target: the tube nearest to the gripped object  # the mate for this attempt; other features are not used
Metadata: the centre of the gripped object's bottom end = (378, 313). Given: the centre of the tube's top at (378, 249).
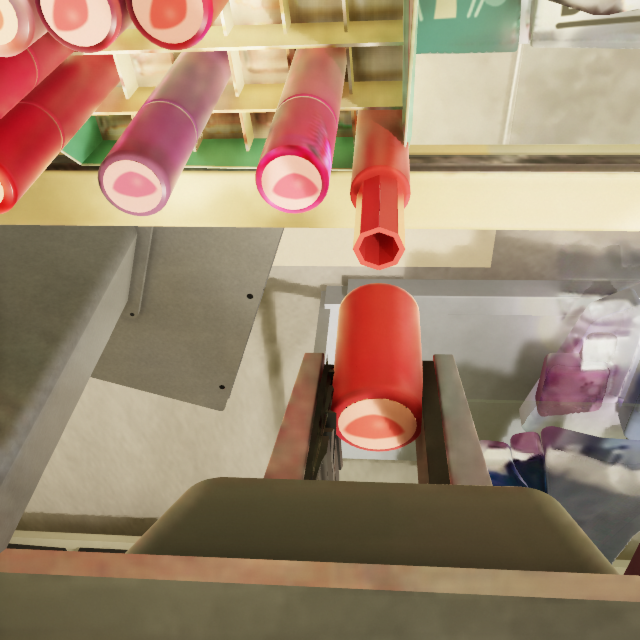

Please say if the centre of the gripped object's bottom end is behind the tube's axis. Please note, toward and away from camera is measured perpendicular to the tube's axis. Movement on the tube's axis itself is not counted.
no
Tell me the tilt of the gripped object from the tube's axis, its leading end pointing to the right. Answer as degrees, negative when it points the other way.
0
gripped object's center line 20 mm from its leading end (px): (377, 382)
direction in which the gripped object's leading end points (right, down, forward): [0.08, -0.66, 0.75]
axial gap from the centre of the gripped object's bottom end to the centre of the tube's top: 29 mm
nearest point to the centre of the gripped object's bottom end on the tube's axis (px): (377, 325)
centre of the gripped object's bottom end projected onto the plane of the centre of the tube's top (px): (380, 237)
